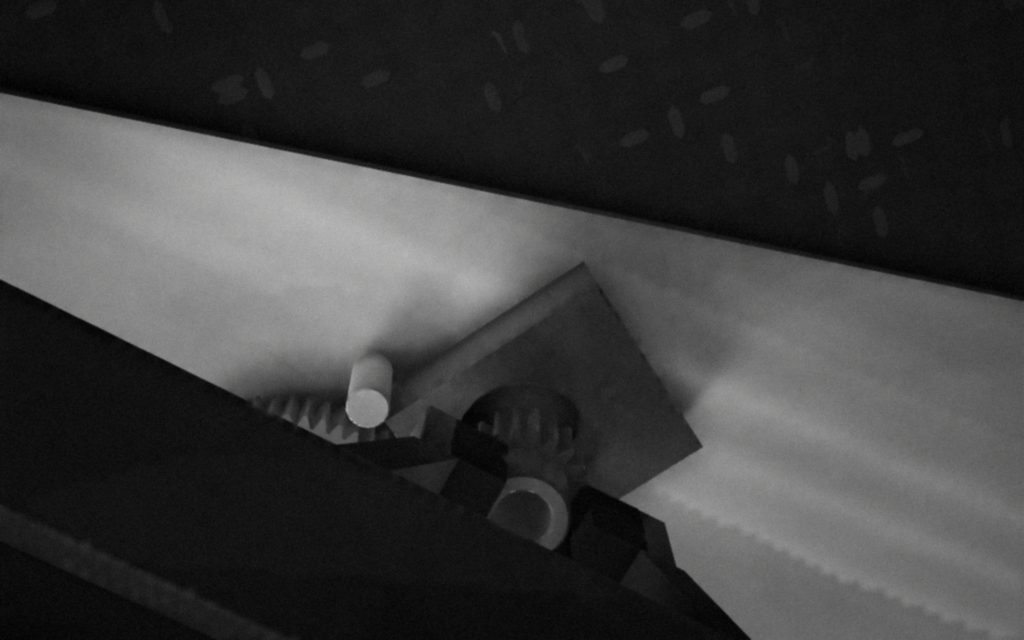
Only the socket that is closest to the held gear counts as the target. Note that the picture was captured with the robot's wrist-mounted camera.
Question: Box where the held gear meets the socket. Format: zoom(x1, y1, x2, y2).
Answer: zoom(370, 310, 640, 580)
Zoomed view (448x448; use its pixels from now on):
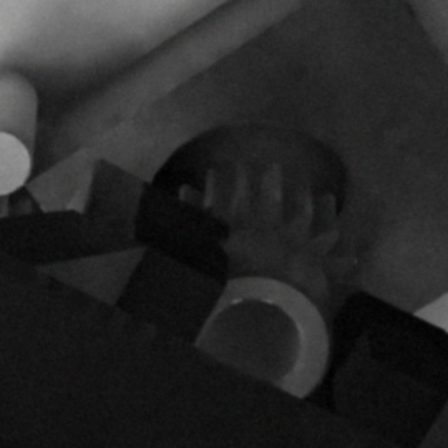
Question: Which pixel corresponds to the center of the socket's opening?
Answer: (251, 224)
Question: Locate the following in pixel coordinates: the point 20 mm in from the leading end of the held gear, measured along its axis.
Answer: (252, 344)
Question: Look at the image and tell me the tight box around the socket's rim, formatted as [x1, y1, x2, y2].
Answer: [141, 120, 360, 324]
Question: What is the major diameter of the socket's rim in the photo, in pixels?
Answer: 222 px
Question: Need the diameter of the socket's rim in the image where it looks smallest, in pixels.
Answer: 203 px
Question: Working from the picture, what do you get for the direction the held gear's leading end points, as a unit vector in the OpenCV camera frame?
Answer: [0.01, -0.28, 0.96]
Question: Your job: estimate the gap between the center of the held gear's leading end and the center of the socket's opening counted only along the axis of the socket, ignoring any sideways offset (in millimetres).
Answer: 3 mm
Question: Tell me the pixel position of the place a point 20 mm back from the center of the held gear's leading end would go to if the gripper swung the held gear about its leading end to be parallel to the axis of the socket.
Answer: (272, 346)
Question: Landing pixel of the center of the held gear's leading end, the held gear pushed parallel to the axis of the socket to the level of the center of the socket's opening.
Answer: (250, 248)
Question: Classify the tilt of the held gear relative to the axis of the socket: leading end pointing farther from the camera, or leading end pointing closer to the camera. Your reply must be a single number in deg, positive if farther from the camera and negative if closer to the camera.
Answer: 2
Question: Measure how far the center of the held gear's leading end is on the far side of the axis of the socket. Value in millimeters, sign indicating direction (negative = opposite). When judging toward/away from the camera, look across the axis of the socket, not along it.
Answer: 3
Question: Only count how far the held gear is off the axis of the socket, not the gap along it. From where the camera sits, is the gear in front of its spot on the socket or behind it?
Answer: behind
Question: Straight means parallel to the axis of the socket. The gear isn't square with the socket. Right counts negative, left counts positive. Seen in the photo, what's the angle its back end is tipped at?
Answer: 5°
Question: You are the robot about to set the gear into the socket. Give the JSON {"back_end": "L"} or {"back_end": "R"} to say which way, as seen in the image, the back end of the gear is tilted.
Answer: {"back_end": "L"}
